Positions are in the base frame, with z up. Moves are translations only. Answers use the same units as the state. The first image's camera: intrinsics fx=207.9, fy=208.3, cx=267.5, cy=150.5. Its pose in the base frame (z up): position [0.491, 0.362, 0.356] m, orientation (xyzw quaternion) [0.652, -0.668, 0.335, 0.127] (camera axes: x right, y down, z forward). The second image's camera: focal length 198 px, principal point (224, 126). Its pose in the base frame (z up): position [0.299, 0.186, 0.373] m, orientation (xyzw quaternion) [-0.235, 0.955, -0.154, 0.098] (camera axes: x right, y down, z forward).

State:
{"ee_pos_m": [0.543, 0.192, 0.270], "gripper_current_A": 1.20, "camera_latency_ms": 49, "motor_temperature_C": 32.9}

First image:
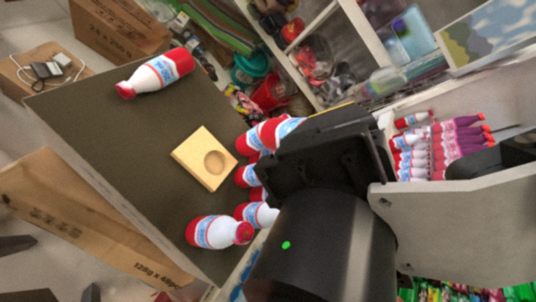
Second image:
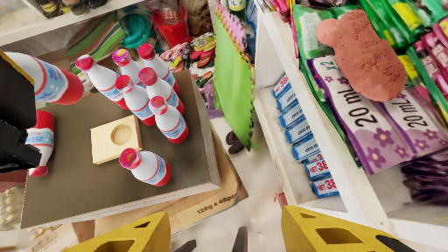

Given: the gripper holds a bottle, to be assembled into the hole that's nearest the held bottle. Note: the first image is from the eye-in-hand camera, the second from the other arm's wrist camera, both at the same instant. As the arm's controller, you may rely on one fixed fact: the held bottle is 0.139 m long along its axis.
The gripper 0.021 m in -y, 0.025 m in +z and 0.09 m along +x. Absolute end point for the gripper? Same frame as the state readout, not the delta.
[0.633, 0.171, 0.295]
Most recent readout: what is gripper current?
1.20 A
